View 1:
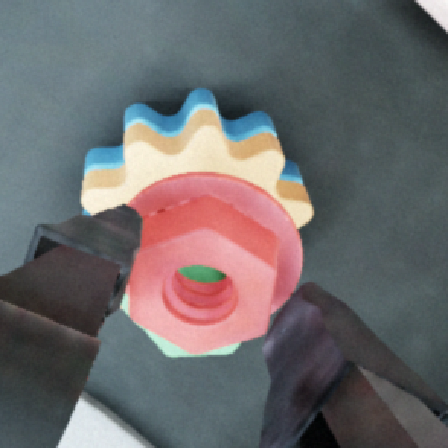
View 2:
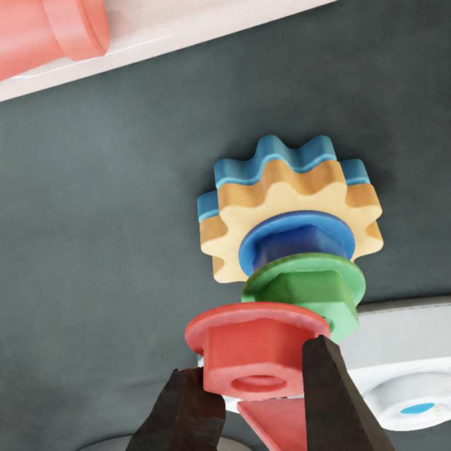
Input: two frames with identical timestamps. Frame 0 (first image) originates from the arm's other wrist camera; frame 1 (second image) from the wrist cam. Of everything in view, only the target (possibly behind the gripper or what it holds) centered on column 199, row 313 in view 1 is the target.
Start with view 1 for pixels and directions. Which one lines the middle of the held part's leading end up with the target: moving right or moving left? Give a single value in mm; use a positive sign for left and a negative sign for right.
2.5
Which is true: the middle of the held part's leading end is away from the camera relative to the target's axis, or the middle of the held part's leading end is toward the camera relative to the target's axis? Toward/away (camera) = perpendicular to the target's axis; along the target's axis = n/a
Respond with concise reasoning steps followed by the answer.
View 1: leading end at (205, 253), target at (199, 313)
View 2: leading end at (257, 332), target at (310, 330)
Let g be the gap along the axis, d the offset away from view 1's camera, and s the offset to the right in view 1
s ≈ 2.5 mm
In view 1 it looks -10.7 mm out along the axis: 0.63 g + 0.77 d - 0.01 s = -10.7
In view 2 it looks -12.6 mm across the axis (right is positive): 0.77 d + 0.64 s = -12.6
Solving: g = 5.6 mm, d = -18.4 mm
Answer: toward
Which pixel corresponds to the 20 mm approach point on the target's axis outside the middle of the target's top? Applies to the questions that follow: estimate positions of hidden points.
(208, 383)
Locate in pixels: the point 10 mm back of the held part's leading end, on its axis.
(200, 287)
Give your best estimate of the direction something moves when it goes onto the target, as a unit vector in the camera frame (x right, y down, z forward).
[-0.01, -0.59, 0.81]
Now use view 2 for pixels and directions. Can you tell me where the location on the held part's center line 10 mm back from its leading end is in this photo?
(258, 373)
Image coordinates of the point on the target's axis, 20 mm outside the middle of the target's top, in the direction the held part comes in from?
(326, 403)
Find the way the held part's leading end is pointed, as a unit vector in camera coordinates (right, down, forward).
[0.00, -0.83, 0.56]
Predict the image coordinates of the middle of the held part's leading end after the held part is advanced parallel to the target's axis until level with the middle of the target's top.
(254, 311)
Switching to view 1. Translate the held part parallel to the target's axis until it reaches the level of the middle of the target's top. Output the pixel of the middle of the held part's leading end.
(203, 236)
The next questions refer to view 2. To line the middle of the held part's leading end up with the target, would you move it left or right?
right
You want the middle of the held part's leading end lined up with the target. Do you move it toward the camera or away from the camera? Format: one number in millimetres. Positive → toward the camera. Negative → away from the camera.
-13.0
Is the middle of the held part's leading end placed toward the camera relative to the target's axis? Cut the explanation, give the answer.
yes
